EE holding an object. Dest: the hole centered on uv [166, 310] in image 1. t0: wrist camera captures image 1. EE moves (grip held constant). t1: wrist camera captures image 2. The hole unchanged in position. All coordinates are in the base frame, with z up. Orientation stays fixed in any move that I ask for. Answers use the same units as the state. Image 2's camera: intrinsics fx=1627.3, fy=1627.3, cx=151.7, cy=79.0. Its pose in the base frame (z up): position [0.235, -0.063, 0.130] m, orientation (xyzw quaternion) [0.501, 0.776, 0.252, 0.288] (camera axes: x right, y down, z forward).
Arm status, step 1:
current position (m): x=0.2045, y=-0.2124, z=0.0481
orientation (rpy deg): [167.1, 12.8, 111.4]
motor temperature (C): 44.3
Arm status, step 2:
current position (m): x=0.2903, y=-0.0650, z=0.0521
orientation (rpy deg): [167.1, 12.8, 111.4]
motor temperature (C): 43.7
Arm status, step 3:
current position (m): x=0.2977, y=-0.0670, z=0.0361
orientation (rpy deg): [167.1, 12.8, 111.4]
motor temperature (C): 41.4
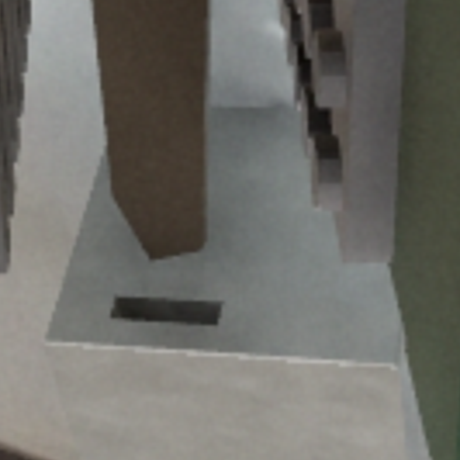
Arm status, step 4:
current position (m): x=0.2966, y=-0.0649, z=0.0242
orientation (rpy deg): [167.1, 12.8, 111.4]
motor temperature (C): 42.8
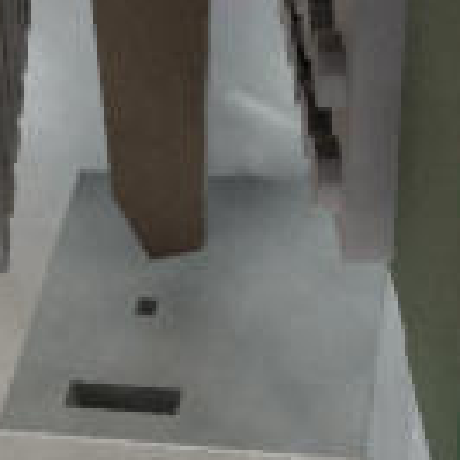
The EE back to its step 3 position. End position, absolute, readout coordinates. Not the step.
x=0.2977, y=-0.0670, z=0.0361

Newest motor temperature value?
42.8 C
